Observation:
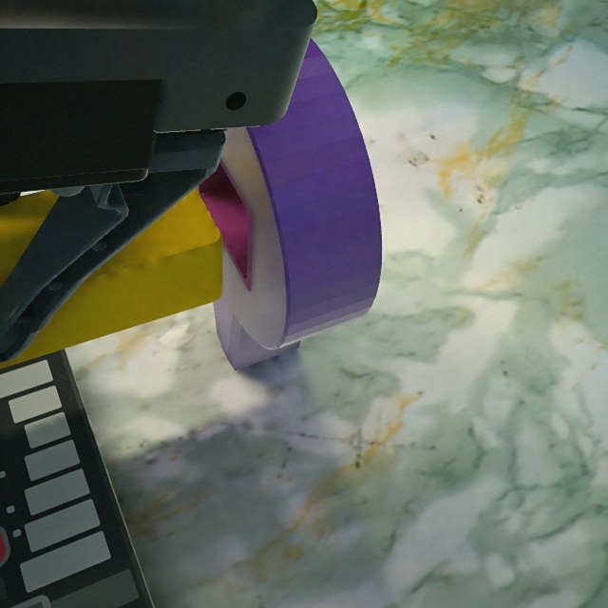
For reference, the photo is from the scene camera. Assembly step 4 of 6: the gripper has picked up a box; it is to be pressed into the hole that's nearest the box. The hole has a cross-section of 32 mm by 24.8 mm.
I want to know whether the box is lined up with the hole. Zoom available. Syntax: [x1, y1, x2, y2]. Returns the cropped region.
[70, 40, 370, 340]
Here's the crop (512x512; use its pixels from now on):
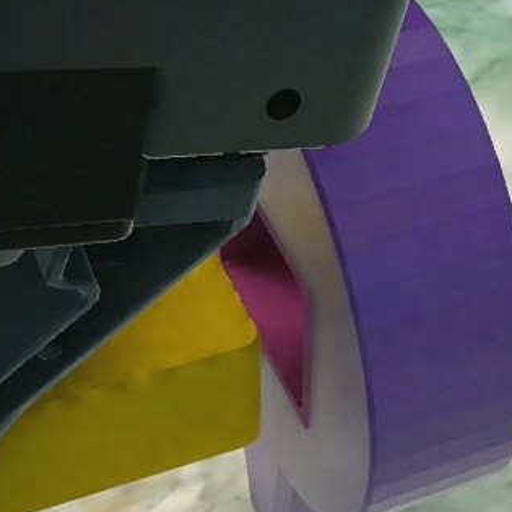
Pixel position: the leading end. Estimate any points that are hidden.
(227, 320)
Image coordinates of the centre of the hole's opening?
(258, 276)
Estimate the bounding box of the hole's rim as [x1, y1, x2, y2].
[214, 136, 304, 413]
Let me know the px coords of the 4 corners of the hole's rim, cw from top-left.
(214, 136), (304, 293), (301, 413), (220, 262)
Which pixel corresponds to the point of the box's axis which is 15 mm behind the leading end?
(124, 349)
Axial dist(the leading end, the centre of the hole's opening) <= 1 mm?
No
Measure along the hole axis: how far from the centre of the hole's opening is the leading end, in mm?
6.1 mm
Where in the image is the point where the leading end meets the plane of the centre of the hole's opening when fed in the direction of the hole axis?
(268, 309)
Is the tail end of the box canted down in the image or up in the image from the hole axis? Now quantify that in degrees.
Up, 0.9°
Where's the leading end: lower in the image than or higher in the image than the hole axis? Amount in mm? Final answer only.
Lower, 4.8 mm
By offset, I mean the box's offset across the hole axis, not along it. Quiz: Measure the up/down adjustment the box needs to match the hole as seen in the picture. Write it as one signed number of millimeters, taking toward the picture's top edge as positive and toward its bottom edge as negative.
+4.8 mm
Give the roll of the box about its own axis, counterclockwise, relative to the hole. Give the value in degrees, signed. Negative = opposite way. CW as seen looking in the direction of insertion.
0.8
